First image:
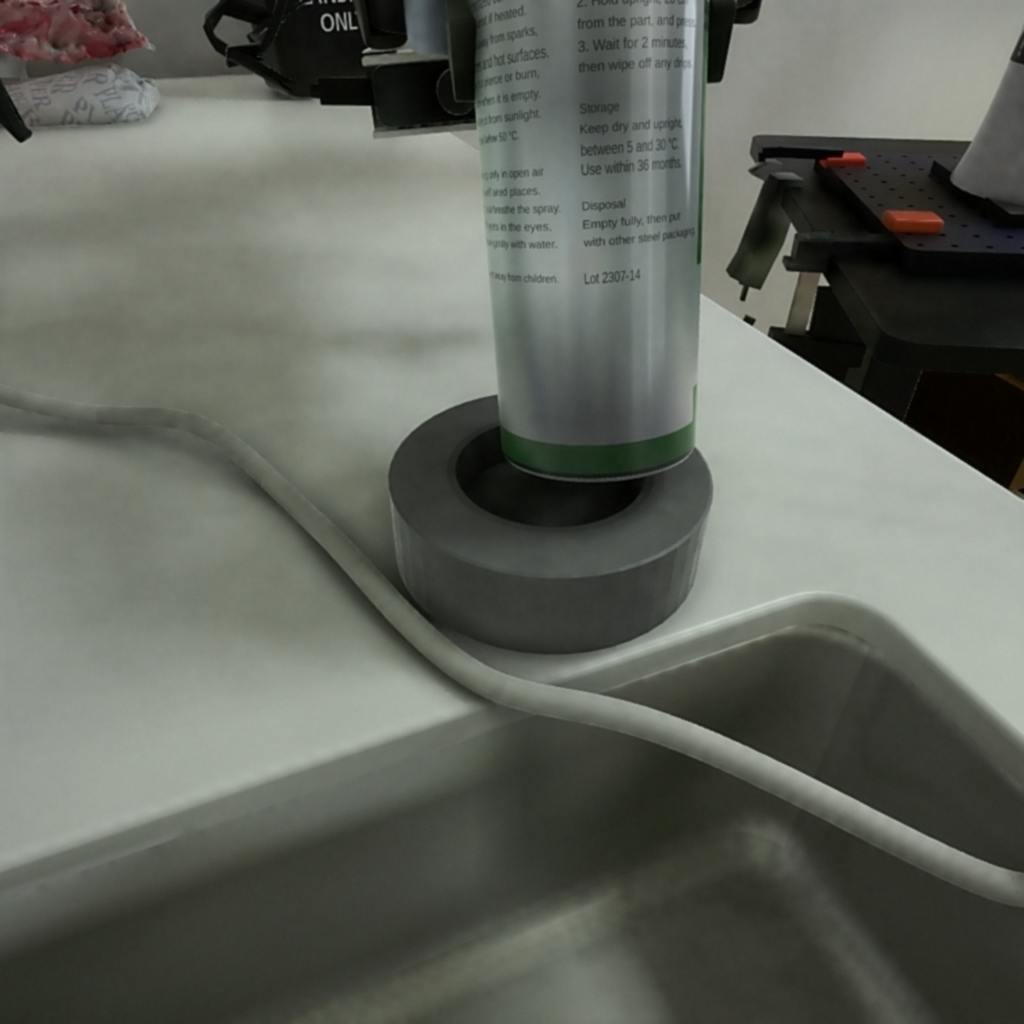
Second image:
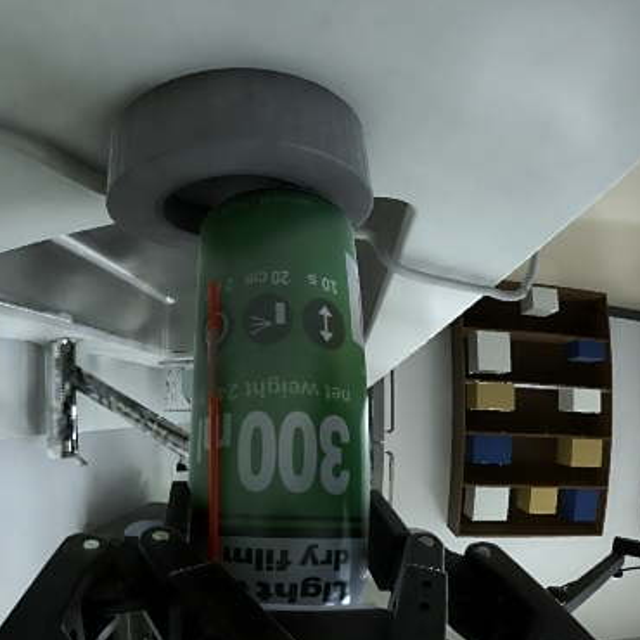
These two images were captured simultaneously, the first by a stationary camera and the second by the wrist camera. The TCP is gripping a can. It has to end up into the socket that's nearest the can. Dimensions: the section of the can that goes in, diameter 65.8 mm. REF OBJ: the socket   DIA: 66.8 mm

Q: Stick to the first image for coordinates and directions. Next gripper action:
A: Swing the can's tail end 6 degrees right and 13 degrees towards the camera, pivoting on its leading end. Shift the can 16 mm left. Then slide it straight in.
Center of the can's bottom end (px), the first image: (597, 449)
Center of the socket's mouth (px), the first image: (550, 467)
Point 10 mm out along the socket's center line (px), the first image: (551, 443)
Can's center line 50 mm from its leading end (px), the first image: (594, 301)
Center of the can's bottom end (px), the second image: (276, 232)
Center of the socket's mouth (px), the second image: (240, 211)
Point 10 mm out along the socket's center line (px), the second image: (240, 231)
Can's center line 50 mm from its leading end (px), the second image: (279, 334)
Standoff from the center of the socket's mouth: 9 mm
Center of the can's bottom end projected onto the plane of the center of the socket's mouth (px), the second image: (275, 215)
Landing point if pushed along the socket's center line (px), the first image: (595, 470)
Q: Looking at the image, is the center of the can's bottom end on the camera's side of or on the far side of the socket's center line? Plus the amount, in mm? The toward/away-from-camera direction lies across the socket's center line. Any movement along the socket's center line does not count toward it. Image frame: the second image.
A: Far side, 5 mm
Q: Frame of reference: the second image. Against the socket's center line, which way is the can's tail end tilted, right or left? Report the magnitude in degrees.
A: Left, 1 degree
